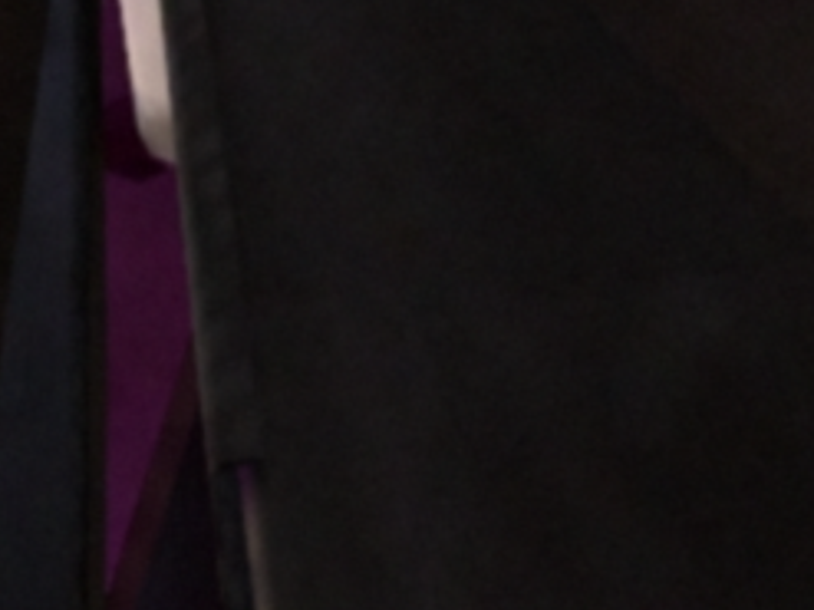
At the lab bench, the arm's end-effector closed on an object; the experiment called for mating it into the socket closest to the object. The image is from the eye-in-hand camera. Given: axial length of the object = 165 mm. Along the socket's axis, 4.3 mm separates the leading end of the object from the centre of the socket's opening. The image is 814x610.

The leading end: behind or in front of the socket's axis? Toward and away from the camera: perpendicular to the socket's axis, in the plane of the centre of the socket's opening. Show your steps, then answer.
Leading end at (176, 131), socket at (137, 136)
Gap along the axis ≈ 4.3 mm
Pushed straight in, it lands at (175, 151)
Its miss has a component of 14.8 px toward the viewer
Scale that way ≈ 12.2 px/mm
Offset = 14.8 / 12.2 = 1.2 mm
Final answer: in front
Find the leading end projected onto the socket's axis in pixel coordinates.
(136, 116)
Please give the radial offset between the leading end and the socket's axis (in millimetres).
3.4 mm
